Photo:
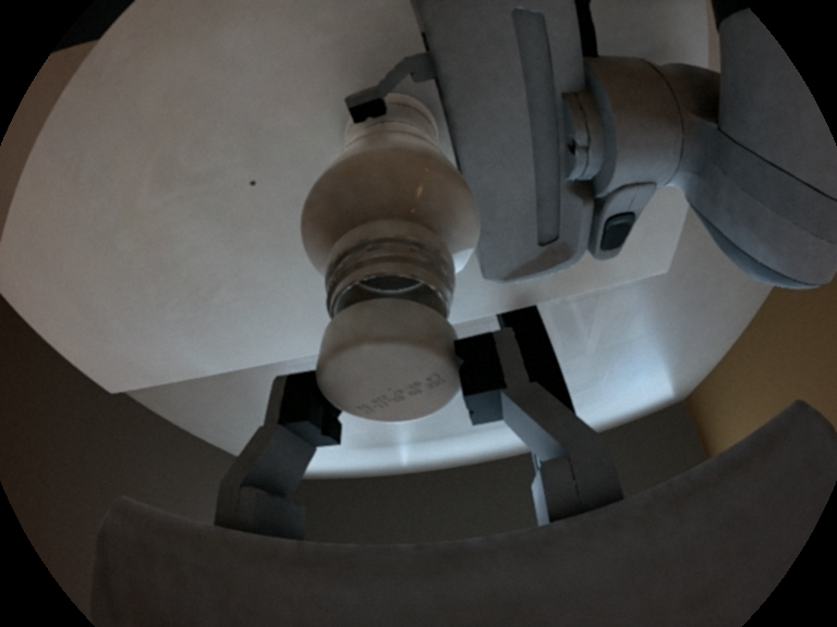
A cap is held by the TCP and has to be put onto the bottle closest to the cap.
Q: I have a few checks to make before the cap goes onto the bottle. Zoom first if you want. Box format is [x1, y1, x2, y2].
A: [240, 210, 450, 420]
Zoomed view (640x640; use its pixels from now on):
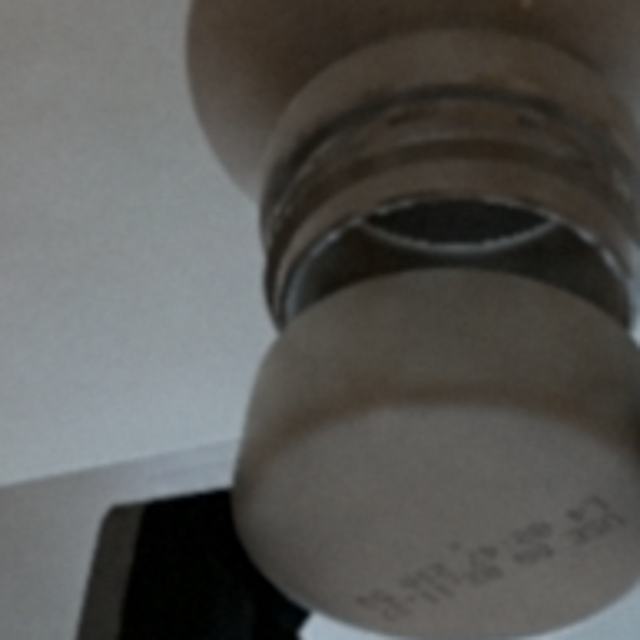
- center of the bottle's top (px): (458, 326)
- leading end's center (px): (458, 431)
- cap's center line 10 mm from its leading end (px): (455, 517)
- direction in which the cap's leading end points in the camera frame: [-0.04, -0.65, 0.76]
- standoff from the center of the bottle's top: 6.1 mm
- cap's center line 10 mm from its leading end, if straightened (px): (460, 526)
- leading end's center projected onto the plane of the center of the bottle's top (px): (457, 378)
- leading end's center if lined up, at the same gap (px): (459, 380)
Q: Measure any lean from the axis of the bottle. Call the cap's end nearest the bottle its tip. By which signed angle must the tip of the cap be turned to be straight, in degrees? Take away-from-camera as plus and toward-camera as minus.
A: -8°
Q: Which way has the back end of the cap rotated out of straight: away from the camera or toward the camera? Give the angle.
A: Toward the camera, 8°
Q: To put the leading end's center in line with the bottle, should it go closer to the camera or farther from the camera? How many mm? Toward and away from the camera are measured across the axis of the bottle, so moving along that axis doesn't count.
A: closer, 7.6 mm
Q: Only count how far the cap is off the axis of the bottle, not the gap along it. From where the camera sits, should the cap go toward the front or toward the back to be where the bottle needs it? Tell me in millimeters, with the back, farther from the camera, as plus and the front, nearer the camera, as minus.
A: -7.6 mm
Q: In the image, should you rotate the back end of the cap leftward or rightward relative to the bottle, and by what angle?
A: Rightward, 2°
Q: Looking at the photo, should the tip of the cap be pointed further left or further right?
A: It should be pointed further left.
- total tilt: 8°
